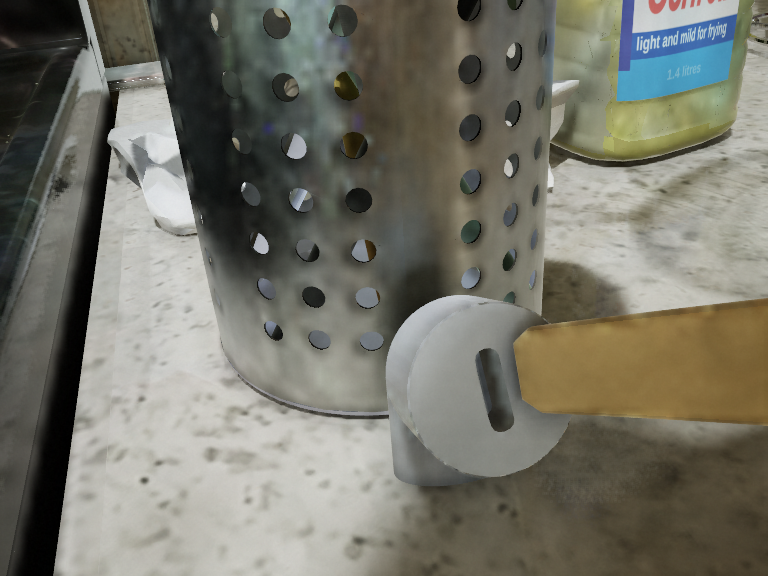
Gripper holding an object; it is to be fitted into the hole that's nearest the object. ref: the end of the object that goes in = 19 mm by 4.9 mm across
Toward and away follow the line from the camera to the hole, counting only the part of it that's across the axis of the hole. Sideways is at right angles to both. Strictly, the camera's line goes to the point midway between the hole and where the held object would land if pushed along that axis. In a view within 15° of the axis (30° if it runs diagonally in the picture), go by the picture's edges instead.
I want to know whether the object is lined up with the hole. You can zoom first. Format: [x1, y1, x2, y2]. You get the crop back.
[420, 240, 730, 550]
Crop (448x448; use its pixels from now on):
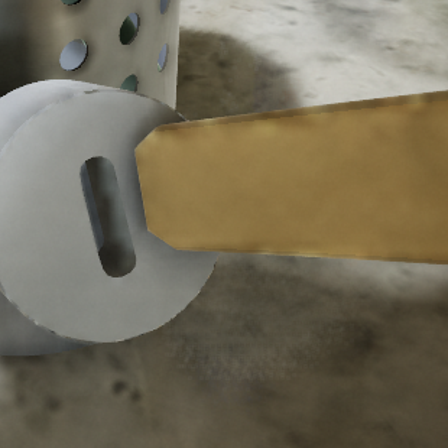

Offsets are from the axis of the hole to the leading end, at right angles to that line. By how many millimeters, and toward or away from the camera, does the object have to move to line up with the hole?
3.5 mm toward the camera.

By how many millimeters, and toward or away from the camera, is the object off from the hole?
3.5 mm away from the camera.

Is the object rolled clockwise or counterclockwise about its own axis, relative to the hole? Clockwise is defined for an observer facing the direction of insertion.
Clockwise

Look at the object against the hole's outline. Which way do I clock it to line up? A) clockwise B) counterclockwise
B

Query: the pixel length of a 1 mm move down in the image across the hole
6.3

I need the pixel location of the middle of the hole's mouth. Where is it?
[107, 217]

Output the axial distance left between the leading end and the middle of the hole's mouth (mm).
1.9 mm

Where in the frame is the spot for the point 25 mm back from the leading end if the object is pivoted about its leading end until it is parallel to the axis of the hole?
[215, 216]

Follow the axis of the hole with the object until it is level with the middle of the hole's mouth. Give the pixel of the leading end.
[145, 186]

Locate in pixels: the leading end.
[149, 188]

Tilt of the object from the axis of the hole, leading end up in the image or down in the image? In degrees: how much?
Down, 10.6°

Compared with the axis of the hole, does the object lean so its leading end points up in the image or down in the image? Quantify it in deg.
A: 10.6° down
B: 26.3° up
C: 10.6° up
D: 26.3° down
A

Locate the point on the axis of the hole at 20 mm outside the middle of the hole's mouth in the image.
[153, 242]

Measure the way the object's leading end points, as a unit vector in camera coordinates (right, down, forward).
[-0.24, 0.13, 0.96]

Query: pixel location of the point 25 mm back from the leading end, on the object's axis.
[226, 184]
